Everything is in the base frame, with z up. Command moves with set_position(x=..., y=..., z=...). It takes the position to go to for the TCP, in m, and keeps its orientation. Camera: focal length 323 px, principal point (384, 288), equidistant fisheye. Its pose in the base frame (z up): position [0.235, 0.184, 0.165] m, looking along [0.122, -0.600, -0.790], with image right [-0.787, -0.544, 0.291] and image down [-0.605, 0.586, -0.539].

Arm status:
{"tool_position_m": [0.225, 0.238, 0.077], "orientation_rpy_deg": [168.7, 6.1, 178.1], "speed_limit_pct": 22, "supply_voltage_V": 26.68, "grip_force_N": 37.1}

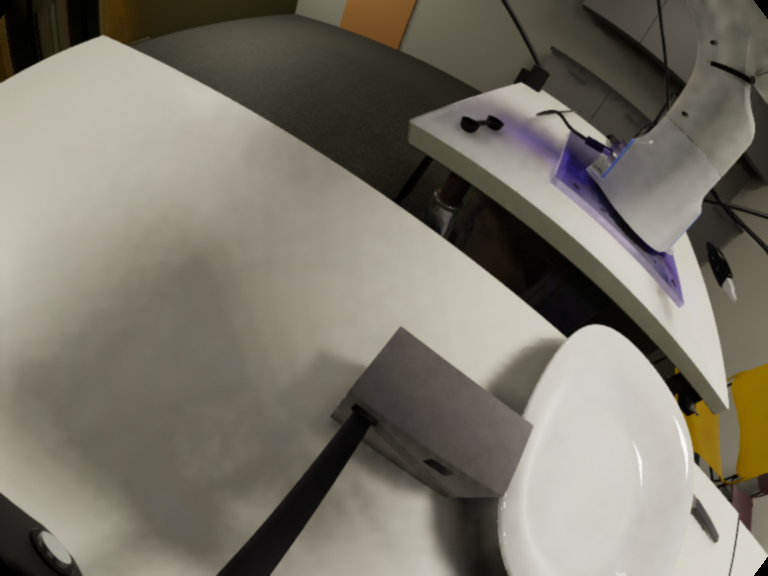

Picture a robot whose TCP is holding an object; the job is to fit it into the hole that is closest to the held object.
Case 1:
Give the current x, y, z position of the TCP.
[0.225, 0.238, 0.077]

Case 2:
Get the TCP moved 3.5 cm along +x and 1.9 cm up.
set_position(x=0.260, y=0.238, z=0.096)
